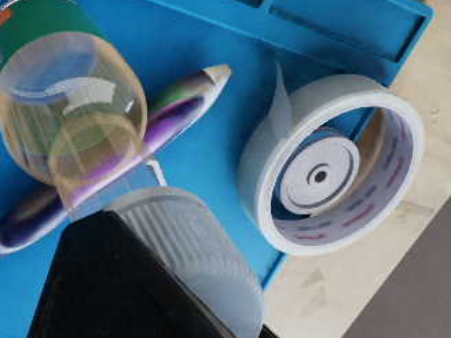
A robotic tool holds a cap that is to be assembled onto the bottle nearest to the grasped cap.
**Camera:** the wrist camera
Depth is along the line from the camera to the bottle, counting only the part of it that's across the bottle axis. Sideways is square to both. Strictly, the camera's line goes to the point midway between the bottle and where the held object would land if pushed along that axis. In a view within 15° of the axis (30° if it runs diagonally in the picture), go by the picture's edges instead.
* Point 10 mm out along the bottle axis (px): (131,225)
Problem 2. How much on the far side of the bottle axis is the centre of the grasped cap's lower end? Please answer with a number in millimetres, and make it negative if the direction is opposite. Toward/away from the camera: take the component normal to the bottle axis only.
-4.5
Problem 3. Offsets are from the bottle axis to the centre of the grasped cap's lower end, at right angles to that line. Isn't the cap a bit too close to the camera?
Yes
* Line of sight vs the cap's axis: 45°
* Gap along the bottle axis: 22.4 mm
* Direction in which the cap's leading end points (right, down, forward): [-0.31, -0.41, 0.86]
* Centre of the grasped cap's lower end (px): (144,250)
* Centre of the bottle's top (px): (118,199)
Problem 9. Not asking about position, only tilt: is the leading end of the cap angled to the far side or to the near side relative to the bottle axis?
Far side
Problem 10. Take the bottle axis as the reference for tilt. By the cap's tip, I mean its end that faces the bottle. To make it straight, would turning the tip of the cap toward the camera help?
Yes
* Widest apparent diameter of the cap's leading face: 155 px
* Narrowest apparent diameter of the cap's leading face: 112 px
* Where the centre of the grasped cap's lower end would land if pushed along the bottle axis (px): (111,186)
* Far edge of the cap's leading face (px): (168,297)
